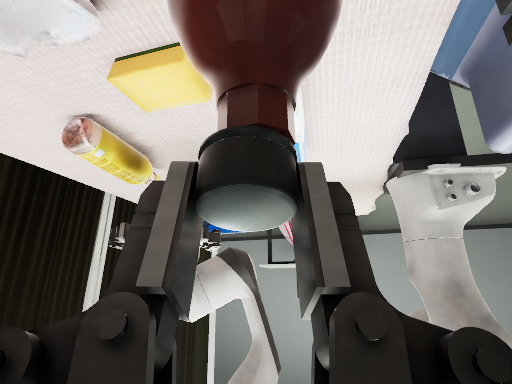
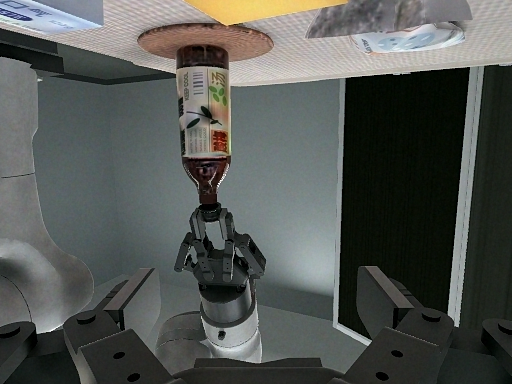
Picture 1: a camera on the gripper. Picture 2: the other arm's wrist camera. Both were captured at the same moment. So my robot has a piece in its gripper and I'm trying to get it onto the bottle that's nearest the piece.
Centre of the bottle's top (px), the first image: (256, 143)
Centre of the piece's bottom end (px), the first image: (247, 160)
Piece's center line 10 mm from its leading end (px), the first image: (247, 188)
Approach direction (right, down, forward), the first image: [-0.01, -0.95, 0.30]
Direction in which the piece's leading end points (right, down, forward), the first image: [0.01, -0.86, 0.51]
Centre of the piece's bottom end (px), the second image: (209, 206)
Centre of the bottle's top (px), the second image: (208, 202)
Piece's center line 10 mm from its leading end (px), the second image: (210, 213)
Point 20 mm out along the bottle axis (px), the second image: (208, 217)
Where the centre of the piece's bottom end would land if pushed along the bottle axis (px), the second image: (209, 202)
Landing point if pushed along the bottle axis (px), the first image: (247, 146)
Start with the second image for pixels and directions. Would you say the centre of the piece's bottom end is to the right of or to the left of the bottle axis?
Right
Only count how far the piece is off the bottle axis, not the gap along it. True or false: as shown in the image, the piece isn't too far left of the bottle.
True
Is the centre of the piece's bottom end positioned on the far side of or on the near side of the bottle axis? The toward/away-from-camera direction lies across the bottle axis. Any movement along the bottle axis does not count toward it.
Near side
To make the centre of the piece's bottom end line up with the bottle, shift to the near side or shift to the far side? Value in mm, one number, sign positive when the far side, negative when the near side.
2.5
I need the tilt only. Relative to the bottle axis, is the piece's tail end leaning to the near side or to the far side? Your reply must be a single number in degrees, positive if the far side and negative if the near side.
12
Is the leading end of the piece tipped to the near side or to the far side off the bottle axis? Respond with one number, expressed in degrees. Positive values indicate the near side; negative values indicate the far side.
12
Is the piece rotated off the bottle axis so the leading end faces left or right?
Left
